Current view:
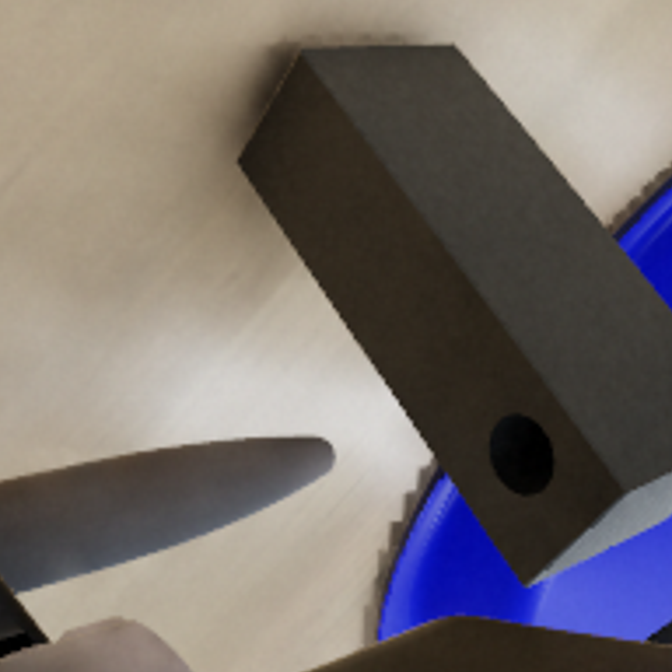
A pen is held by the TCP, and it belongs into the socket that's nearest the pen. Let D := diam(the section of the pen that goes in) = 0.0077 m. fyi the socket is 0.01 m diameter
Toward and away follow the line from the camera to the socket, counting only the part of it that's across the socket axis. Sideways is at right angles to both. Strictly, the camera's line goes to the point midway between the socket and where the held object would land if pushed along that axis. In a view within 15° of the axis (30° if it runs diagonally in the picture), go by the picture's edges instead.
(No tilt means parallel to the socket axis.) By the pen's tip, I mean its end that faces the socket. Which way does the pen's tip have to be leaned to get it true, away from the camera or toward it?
Toward
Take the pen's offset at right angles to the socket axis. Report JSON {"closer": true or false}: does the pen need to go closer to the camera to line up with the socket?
{"closer": true}
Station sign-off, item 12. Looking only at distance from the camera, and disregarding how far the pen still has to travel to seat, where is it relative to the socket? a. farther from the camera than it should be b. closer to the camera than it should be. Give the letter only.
a
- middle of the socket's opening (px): (521, 455)
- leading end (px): (323, 454)
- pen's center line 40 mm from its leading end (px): (40, 531)
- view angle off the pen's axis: 41°
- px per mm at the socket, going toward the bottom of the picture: 8.4
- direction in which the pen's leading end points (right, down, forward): [0.66, 0.00, 0.76]
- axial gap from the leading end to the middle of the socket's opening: 22.3 mm
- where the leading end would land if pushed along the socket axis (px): (459, 413)
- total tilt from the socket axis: 10°
